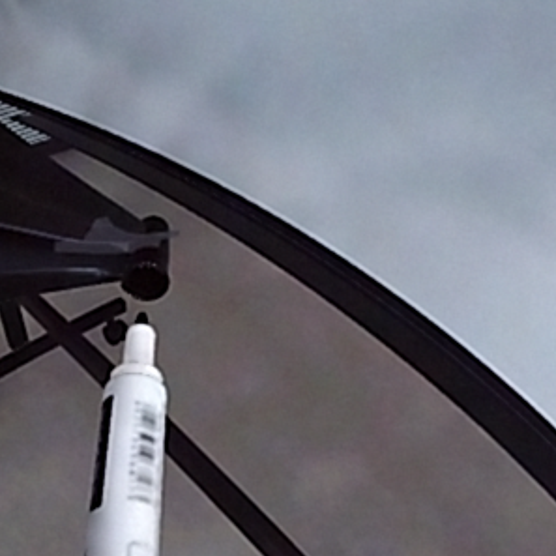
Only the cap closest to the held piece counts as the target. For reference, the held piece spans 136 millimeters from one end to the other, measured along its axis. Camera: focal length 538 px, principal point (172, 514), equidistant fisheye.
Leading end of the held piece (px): (142, 312)
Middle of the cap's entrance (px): (145, 282)
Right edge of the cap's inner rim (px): (165, 285)
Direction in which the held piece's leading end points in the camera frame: [0.04, -0.92, 0.39]
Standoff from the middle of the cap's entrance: 20.3 mm
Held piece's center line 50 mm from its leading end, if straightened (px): (126, 455)
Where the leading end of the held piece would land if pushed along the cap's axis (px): (147, 274)
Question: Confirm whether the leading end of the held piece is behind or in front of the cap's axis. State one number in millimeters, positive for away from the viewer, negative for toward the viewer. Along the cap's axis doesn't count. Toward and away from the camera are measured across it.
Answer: -3.2
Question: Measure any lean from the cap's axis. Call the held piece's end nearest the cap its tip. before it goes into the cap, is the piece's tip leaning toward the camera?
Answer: yes
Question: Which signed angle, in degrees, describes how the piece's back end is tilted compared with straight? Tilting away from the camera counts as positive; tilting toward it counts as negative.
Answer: +10°
